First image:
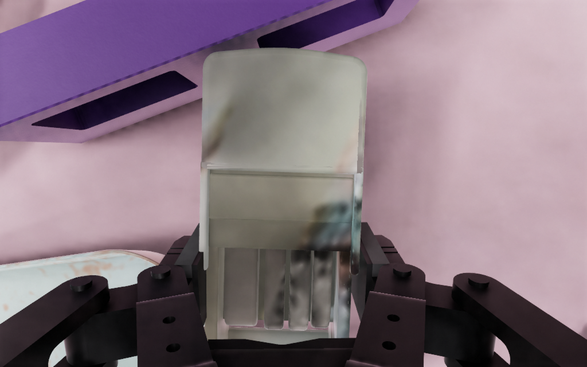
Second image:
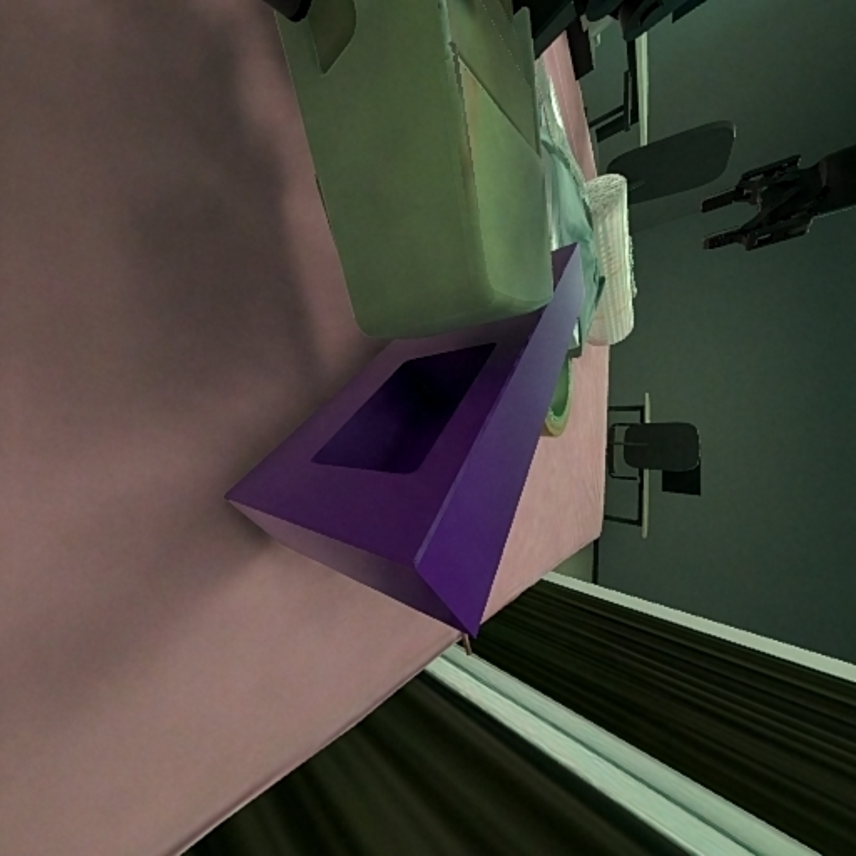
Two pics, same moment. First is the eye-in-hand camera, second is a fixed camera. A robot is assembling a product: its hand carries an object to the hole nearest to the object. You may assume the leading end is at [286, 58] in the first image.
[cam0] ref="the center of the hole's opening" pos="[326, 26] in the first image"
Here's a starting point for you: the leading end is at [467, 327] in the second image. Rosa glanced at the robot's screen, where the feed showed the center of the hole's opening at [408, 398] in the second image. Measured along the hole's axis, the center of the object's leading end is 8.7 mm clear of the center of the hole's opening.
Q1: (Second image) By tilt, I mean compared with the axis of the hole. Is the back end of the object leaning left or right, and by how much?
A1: Right, 14°
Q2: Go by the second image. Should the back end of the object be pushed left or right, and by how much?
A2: Left, 14°
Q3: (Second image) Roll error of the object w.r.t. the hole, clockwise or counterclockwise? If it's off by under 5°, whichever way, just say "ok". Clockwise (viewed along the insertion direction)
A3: ok
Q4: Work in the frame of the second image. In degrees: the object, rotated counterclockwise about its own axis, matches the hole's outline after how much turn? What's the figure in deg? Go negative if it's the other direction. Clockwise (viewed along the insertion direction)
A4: 0
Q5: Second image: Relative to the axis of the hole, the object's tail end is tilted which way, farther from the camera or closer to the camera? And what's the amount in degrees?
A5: farther, 18°
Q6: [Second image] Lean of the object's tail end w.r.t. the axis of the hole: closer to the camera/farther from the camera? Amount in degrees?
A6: farther, 18°
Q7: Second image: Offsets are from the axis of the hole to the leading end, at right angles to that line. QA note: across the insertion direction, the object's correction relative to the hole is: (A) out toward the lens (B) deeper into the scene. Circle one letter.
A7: A
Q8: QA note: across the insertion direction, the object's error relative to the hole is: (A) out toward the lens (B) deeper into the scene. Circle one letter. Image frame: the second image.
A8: B
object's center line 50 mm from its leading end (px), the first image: [281, 208]
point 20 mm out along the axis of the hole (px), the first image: [345, 78]
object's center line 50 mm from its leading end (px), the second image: [431, 95]
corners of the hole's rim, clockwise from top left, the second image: [405, 360], [499, 341], [414, 475], [307, 462]
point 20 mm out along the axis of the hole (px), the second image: [371, 331]
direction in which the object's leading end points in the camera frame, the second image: [0.20, 0.95, 0.26]
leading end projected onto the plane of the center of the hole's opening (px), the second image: [478, 355]
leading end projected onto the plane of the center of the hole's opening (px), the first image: [277, 33]
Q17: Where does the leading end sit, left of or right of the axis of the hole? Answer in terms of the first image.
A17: left
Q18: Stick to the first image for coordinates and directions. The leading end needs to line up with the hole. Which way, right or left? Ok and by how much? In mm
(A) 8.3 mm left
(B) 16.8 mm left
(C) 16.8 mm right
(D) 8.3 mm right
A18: C
